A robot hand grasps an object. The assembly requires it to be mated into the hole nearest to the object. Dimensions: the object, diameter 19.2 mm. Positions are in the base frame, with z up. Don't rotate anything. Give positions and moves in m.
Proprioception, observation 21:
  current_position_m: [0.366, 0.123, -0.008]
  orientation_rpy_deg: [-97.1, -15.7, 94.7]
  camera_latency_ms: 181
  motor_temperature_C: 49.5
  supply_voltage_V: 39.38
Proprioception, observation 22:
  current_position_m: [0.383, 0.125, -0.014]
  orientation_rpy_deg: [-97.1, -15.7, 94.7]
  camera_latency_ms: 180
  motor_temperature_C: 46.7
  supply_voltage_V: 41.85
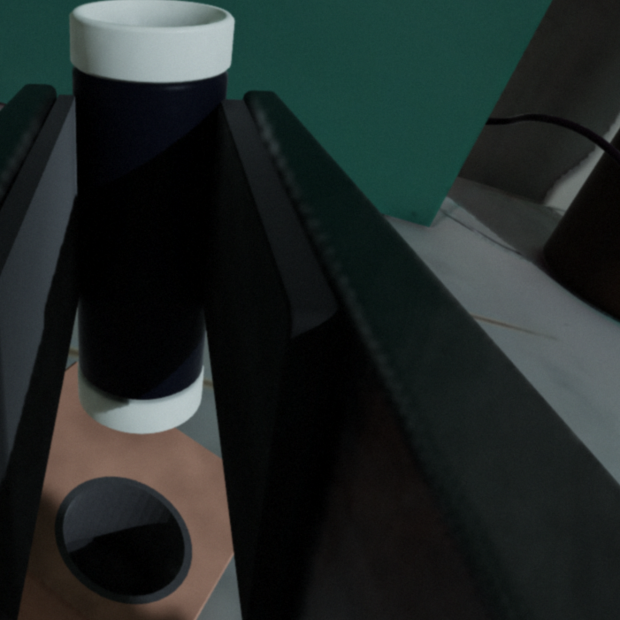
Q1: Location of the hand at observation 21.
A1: [0.366, 0.123, -0.008]
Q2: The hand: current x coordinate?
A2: 0.383 m
